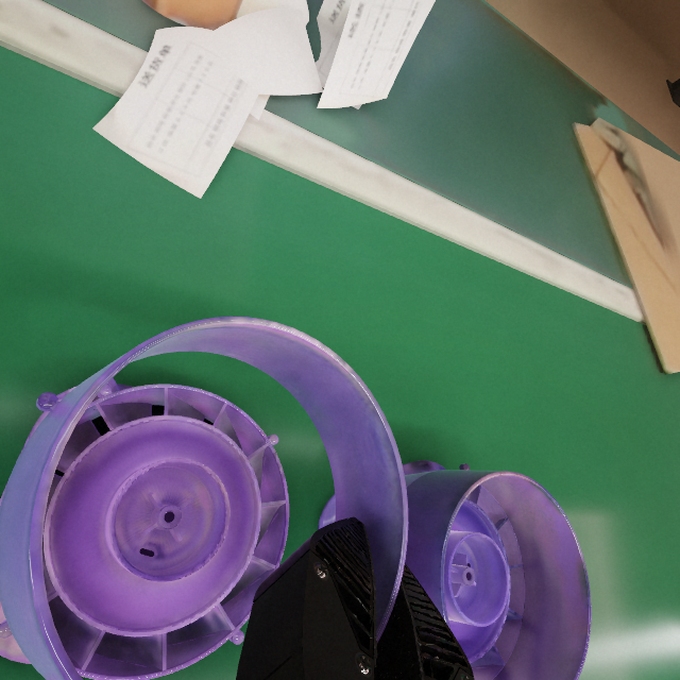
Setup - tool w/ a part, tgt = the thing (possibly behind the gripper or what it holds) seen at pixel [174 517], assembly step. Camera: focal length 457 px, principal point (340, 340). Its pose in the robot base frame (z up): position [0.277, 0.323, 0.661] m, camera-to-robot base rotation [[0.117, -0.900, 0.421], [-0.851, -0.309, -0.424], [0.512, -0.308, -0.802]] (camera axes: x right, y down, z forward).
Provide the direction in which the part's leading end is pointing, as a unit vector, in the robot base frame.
[-0.03, 0.11, -0.99]

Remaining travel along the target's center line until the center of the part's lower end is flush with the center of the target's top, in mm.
Unclear when looking along the axis: roughly 21 to 45 mm. A look from the side would help.

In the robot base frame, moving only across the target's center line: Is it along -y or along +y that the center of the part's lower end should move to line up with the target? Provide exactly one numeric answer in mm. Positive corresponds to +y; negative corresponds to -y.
2.7

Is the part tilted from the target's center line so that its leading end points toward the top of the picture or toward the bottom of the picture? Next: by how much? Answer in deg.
Down, 1°
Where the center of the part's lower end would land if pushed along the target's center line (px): (182, 508)
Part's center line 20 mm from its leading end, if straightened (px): (220, 506)
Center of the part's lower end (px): (204, 506)
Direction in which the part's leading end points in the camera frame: [-0.60, 0.30, 0.74]
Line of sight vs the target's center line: 12°

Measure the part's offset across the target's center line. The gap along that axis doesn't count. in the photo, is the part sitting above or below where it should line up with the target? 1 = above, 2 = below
1

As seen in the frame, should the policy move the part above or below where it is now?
Below

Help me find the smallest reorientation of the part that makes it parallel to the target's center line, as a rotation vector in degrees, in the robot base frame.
[-6, -2, 0]

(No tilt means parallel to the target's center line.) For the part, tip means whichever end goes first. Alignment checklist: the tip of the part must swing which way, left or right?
right

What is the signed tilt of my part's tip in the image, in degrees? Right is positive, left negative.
-6°
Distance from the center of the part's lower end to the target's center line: 4.8 mm
